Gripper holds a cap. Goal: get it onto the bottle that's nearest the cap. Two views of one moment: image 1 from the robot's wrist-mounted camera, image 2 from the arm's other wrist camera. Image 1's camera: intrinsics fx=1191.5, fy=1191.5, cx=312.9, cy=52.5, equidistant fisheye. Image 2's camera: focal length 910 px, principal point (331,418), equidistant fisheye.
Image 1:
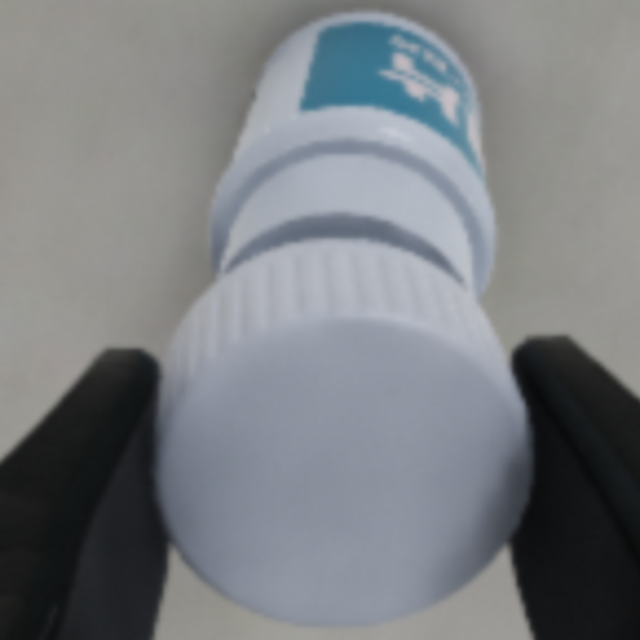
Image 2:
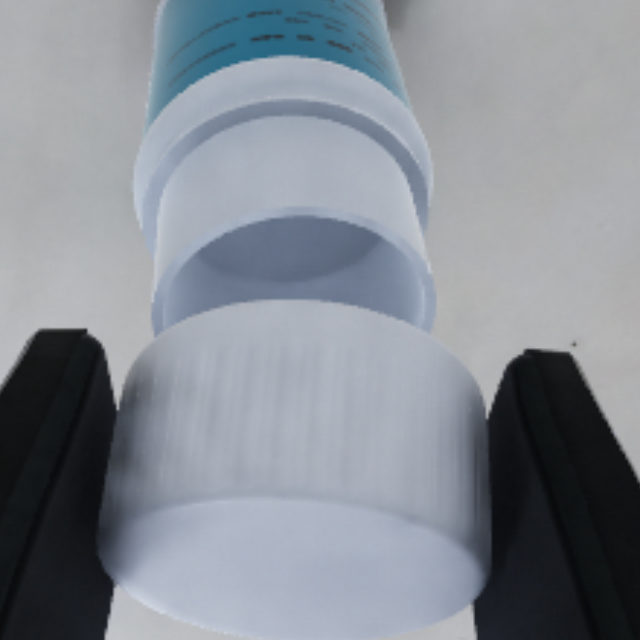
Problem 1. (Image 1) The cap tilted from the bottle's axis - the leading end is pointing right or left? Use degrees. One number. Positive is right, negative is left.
-7
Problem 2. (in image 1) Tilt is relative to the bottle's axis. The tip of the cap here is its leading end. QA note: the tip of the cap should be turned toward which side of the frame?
Right
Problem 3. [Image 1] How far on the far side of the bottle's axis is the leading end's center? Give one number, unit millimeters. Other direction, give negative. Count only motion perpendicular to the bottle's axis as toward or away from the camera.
-0.4
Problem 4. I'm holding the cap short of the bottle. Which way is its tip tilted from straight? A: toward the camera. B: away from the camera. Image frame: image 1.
B
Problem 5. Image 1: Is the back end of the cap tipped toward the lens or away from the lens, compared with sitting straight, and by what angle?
Toward the lens, 7°
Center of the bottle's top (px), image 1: (341,334)
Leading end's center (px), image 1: (333,394)
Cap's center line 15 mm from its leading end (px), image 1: (343,468)
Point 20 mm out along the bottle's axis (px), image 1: (329,438)
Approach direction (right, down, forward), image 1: [0.08, -0.31, 0.95]
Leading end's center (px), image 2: (303,413)
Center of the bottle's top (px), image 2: (294,319)
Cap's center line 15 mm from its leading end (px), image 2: (293,552)
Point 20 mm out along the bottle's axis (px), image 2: (308,470)
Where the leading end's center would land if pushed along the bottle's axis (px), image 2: (295,321)
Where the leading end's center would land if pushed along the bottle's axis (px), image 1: (340,331)
